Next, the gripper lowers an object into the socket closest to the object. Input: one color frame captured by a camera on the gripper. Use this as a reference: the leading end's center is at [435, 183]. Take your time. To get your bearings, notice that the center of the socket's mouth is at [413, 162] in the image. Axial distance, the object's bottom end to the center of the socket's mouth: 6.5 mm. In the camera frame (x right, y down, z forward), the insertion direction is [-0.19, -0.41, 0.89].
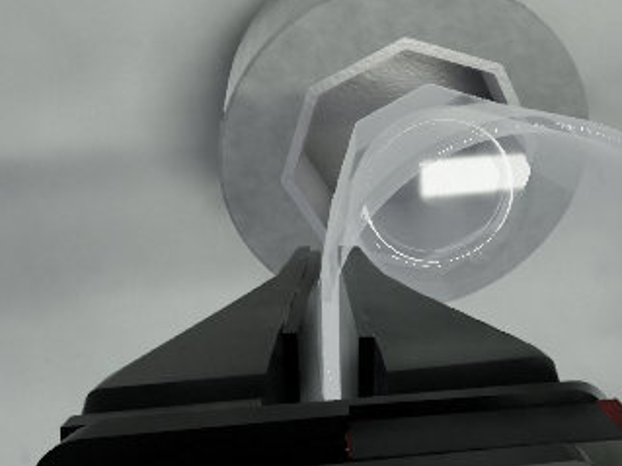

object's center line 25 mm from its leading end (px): [453, 210]
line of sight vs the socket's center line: 30 degrees
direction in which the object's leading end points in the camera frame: [-0.18, -0.23, 0.96]
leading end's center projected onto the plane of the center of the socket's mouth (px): [431, 173]
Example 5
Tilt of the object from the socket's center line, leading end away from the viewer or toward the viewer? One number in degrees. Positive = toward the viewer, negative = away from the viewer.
-10
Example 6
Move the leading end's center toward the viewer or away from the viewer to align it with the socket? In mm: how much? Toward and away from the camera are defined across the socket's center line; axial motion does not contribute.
6.6 mm toward
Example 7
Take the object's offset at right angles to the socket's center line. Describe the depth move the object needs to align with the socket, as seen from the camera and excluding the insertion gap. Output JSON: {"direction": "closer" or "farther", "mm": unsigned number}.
{"direction": "closer", "mm": 6.6}
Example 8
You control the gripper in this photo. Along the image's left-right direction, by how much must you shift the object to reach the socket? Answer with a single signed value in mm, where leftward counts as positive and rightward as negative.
+4.2 mm
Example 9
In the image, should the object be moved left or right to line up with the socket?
Left
